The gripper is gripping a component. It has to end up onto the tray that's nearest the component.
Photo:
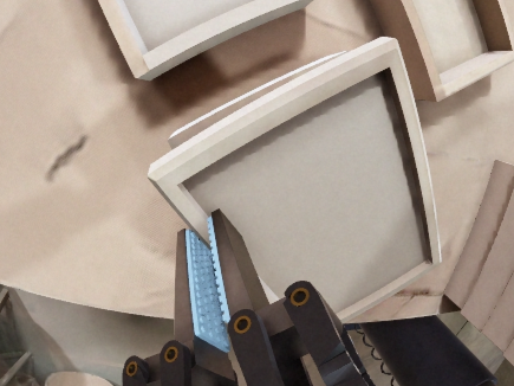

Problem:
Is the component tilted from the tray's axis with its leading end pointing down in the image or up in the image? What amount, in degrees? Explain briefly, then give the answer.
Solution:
Leading end at (334, 223)
10 mm back along its center line: (340, 233)
If it were straight, that would be at (340, 230)
The difference has a component of 3.3 px down in the image
At about 1.56 px/mm, that's 3.3 / 1.56 = 2.1 mm
Its rear end leans asin(2.1 / 10) = 12° that way, so its leading end points up in the image
Final answer: up, 12°
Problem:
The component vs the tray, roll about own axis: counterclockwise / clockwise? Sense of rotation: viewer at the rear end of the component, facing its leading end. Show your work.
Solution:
Across its leading end, its midline runs from (241, 274) to (420, 171)
Matched to the tray, that would run from (238, 270) to (421, 176)
So it's rolled about 4° counterclockwise
Final answer: counterclockwise
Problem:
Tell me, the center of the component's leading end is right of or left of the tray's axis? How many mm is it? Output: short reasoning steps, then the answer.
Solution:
Leading end at (334, 223), tray at (316, 208)
Gap along the axis ≈ 31.2 mm
Pushed straight on, it lands at (317, 205)
Its miss has a component of 0.2 px right
Scale that way ≈ 1.36 px/mm
Offset = 0.2 / 1.36 = 0.1 mm
Final answer: right, 0.1 mm
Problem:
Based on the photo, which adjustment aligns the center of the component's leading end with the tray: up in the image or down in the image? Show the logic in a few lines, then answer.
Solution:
Leading end at (334, 223), tray at (316, 208)
Gap along the axis ≈ 31.2 mm
Pushed straight on, it lands at (317, 205)
Its miss has a component of 2.4 px up in the image
Scale that way ≈ 1.35 px/mm
Offset = 2.4 / 1.35 = 1.8 mm
Final answer: down
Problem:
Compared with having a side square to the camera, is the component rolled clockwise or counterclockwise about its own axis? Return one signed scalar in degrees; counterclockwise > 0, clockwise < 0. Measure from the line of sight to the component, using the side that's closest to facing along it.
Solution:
-5
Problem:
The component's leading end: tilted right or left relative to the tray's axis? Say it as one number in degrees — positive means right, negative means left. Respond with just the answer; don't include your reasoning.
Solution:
-1
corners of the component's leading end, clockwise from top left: (149, 165), (383, 35), (434, 253), (297, 331)
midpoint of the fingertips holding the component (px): (210, 238)
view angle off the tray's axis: 29°
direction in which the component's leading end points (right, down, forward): [-0.24, -0.49, 0.84]
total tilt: 12°
